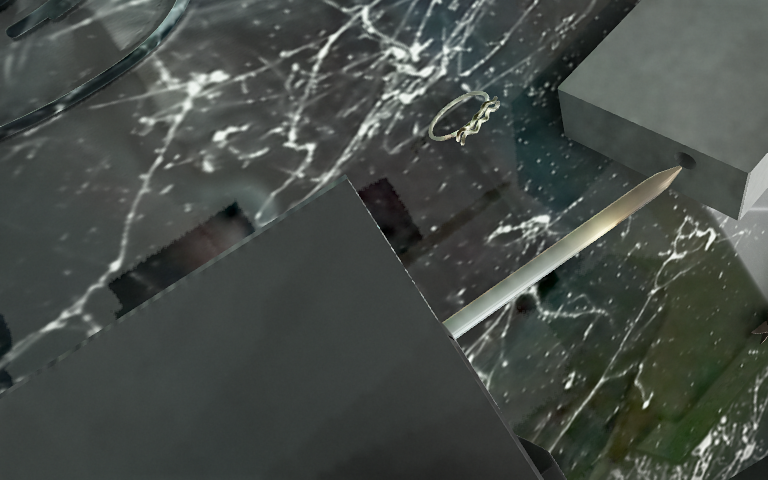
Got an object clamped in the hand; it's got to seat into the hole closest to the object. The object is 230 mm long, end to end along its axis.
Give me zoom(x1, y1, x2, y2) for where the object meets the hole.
zoom(620, 130, 750, 260)
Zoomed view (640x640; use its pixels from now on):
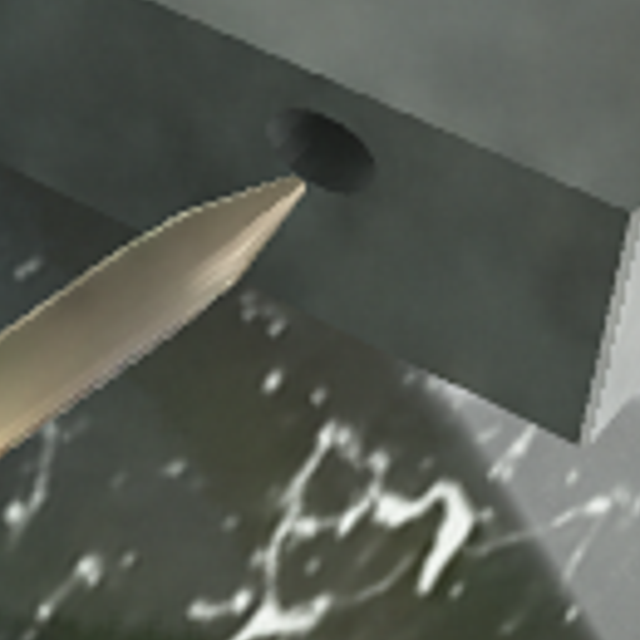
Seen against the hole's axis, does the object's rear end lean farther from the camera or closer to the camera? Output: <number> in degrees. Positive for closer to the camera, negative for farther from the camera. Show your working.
If it were straight, the object would be seen about 59° from end-on
It's seen about 58° from end-on
Its rear end leans 59 - 58 = 1° closer to the camera, so its leading end points farther from the camera
So: 1
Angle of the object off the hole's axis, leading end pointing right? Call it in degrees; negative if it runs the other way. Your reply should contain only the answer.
12
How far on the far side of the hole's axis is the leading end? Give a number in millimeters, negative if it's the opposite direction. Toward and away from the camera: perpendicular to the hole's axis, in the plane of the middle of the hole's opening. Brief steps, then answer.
Leading end at (297, 184), hole at (321, 151)
Gap along the axis ≈ 5.3 mm
Pushed straight in, it lands at (360, 113)
Its miss has a component of 53.9 px closer to the camera
Scale that way ≈ 10.78 px/mm
Offset = 53.9 / 10.78 = 5.0 mm
So: -5.0
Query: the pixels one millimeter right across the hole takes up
19.5
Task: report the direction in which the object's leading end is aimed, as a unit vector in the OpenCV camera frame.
[0.82, -0.55, 0.14]
